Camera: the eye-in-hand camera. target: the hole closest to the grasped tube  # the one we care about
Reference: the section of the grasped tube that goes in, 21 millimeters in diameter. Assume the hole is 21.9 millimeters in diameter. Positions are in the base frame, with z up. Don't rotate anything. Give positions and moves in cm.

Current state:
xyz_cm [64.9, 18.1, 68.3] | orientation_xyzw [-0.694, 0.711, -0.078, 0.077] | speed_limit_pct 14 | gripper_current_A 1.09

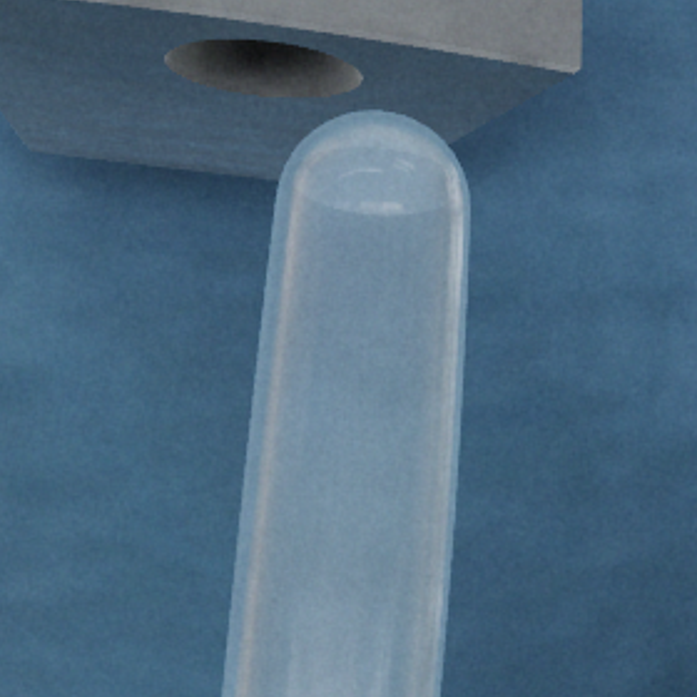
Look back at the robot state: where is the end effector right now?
[64.9, 18.1, 68.3]
